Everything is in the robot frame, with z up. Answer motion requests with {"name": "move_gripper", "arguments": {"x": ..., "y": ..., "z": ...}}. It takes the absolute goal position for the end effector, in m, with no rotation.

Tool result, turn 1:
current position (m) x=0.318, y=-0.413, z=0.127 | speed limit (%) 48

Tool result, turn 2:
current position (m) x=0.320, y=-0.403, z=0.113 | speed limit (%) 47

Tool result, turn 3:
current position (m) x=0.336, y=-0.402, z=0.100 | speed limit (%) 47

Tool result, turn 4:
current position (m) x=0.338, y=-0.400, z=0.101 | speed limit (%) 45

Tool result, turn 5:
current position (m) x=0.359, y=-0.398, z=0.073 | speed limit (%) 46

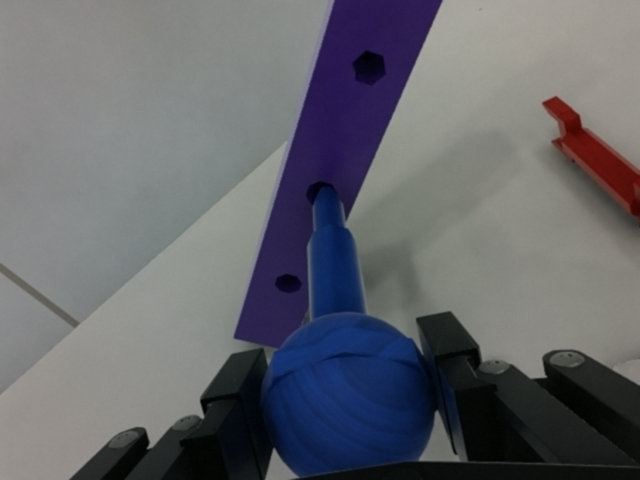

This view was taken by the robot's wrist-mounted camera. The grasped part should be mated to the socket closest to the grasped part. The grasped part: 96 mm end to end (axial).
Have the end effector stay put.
{"name": "move_gripper", "arguments": {"x": 0.359, "y": -0.398, "z": 0.073}}
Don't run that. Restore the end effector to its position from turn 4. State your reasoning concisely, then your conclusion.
Now at x=0.359, y=-0.398, z=0.073
Move by x=-0.021, y=-0.002, z=0.028
x: 0.359 - 0.021 = 0.338
y: -0.398 - 0.002 = -0.400
z: 0.073 + 0.028 = 0.101
Answer: {"name": "move_gripper", "arguments": {"x": 0.338, "y": -0.400, "z": 0.101}}
